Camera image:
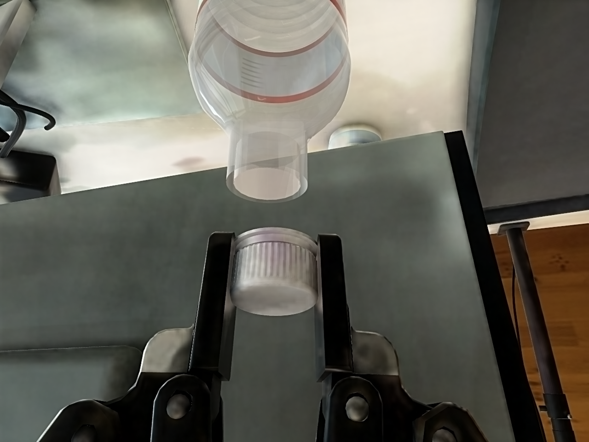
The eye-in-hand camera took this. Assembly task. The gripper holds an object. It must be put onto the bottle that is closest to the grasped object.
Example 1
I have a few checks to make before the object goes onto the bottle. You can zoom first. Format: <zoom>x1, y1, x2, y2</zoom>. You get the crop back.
<zoom>120, 110, 350, 340</zoom>
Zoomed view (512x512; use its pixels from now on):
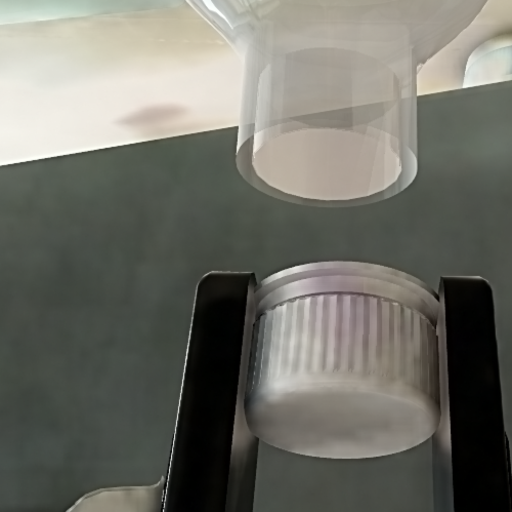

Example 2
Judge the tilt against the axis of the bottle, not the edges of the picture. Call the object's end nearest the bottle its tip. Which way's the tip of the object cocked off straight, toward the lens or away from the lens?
Away

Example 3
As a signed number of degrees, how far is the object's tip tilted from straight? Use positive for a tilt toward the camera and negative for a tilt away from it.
-11°
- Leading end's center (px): (345, 312)
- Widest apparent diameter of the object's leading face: 200 px
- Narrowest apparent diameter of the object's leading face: 99 px
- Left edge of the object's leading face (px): (245, 308)
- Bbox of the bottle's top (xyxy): [252, 128, 401, 200]
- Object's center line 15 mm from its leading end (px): (341, 415)
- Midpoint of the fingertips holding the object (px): (345, 301)
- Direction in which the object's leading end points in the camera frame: [0.00, -0.83, 0.56]
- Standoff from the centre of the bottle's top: 22.7 mm
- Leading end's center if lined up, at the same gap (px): (322, 313)
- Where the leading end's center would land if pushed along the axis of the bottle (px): (348, 167)
